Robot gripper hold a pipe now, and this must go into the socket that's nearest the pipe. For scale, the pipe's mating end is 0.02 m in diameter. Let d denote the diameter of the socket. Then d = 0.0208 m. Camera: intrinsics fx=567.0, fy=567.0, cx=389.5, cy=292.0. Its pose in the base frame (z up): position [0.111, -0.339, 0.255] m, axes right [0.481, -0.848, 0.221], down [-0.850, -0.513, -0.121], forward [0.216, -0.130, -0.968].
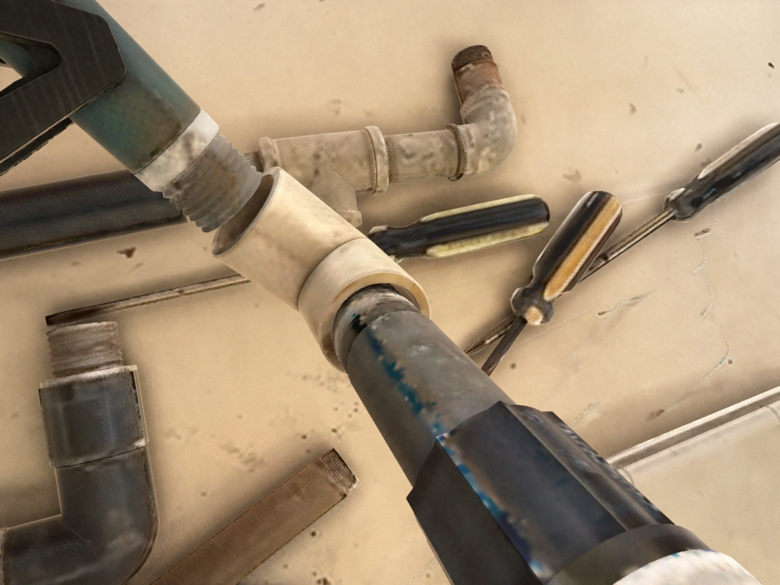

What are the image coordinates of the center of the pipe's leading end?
(232, 202)

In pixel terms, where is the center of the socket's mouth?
(244, 210)

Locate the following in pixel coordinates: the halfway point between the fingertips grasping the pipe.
(101, 59)

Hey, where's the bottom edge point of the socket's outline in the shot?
(218, 245)

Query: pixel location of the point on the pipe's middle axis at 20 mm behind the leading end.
(166, 140)

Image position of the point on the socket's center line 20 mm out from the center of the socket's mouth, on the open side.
(173, 158)

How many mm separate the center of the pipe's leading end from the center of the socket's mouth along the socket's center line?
3.4 mm

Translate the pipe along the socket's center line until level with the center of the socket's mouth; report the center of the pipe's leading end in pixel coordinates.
(244, 210)

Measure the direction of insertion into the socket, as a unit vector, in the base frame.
[0.00, -0.91, -0.41]

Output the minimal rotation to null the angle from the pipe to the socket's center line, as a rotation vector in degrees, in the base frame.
[-2, -3, 7]

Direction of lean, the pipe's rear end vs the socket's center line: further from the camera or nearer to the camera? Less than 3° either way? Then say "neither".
neither

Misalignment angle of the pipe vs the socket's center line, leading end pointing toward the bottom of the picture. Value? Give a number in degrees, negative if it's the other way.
8

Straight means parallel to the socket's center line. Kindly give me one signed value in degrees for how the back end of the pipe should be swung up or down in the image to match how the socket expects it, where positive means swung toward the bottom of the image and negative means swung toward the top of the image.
+8°
